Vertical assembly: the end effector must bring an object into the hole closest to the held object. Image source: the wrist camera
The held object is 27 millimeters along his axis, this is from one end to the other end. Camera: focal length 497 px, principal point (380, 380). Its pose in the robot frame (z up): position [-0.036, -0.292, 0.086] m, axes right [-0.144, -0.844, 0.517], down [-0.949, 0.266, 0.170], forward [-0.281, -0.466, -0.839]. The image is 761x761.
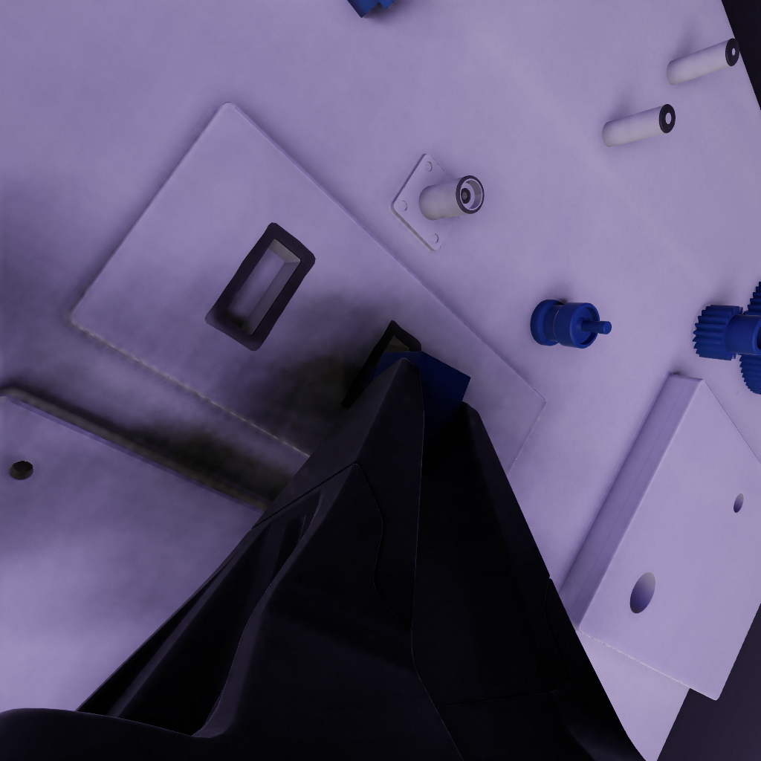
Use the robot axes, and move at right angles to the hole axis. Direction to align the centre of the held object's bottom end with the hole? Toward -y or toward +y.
-y
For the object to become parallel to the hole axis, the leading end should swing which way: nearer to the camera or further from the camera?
Nearer
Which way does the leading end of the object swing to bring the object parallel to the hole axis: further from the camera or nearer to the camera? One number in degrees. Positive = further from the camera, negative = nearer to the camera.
-8
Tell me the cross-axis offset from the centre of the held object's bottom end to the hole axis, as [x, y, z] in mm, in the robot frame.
[4.2, -8.0, 0.0]
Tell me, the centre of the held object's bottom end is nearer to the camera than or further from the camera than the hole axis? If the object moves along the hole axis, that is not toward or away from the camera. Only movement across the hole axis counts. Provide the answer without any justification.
Nearer
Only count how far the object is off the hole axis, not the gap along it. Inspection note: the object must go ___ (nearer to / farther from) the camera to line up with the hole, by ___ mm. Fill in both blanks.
Farther from, 4.4 mm
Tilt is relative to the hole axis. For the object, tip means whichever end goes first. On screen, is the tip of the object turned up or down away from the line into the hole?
down
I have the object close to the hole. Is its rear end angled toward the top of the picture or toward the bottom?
Top
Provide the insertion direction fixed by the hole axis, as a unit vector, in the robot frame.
[0.00, 0.00, -1.00]
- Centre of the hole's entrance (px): (388, 376)
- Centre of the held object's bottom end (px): (368, 404)
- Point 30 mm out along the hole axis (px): (471, 402)
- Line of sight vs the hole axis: 34°
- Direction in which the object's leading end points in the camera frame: [-0.43, -0.03, 0.90]
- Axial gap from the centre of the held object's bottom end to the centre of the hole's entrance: 2.5 mm
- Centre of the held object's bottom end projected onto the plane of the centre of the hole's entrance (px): (363, 402)
